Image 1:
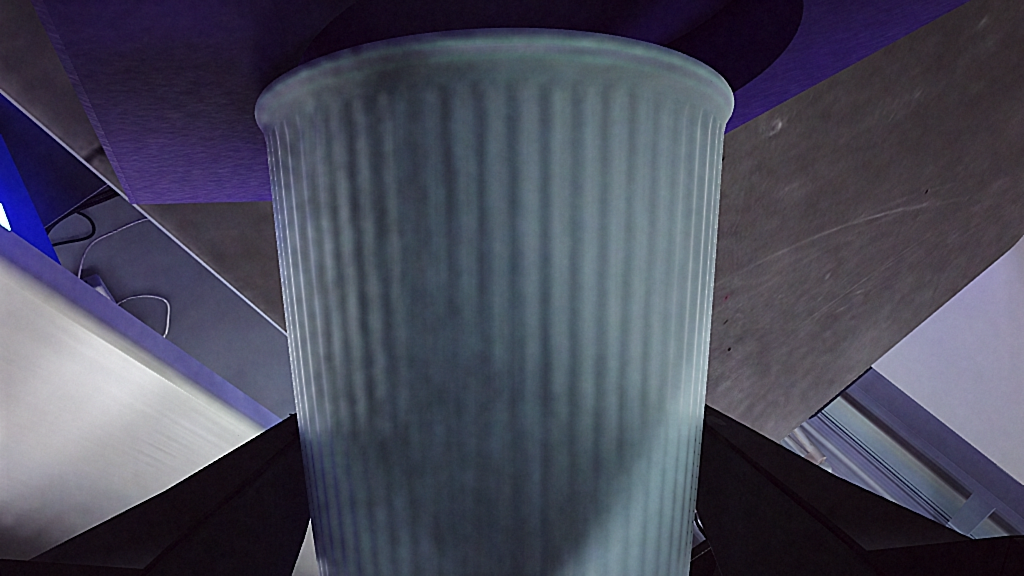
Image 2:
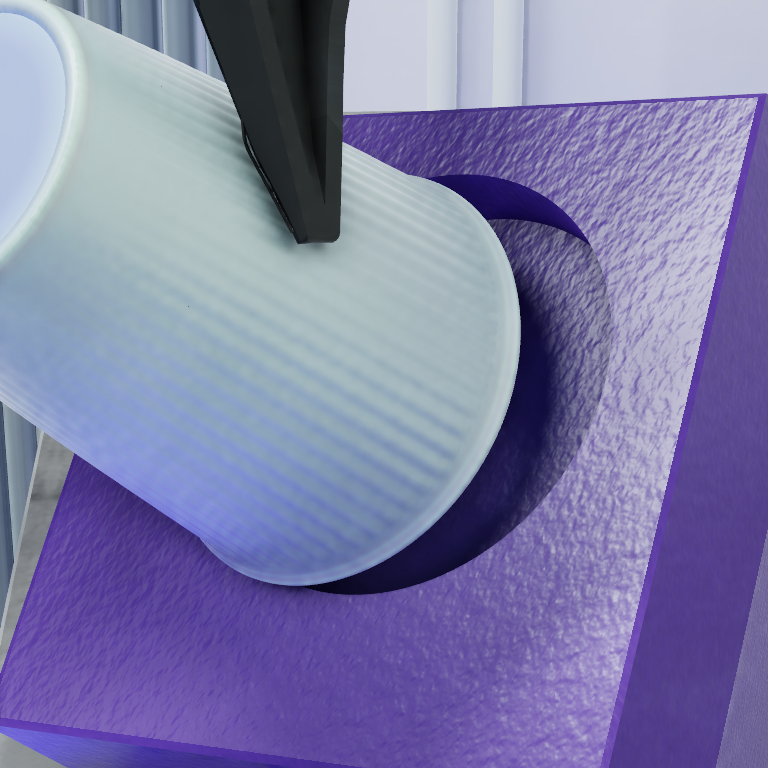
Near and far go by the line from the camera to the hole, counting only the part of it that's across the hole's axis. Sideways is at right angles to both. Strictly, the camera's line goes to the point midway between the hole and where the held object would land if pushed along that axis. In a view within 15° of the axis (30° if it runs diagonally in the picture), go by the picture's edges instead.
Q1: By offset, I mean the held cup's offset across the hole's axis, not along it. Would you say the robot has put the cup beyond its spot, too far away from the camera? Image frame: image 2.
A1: Yes
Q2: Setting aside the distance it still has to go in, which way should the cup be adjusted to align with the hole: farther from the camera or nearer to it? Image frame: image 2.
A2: Nearer
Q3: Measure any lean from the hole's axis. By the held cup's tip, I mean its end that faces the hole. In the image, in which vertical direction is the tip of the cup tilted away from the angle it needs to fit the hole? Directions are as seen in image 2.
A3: Up
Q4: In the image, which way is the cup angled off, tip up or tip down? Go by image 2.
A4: Tip up
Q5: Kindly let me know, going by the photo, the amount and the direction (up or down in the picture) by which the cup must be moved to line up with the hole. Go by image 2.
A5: Up, 7.9 mm
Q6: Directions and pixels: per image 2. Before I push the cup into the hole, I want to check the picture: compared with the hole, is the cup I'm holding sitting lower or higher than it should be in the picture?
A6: lower
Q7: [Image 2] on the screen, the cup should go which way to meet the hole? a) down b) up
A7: b
